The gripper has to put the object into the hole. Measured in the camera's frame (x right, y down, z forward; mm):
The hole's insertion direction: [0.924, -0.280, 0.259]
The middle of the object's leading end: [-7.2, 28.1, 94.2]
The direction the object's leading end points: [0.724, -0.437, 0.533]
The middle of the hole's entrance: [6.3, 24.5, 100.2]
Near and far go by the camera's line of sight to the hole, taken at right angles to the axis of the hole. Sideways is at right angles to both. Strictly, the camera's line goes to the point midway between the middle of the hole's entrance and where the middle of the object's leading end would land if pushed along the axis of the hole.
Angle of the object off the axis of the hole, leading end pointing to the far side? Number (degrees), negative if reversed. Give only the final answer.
+14

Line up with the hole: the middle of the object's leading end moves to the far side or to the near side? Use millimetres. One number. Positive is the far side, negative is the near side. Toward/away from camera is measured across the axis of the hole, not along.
+2.2

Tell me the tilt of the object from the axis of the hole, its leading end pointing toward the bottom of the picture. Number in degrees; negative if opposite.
-16
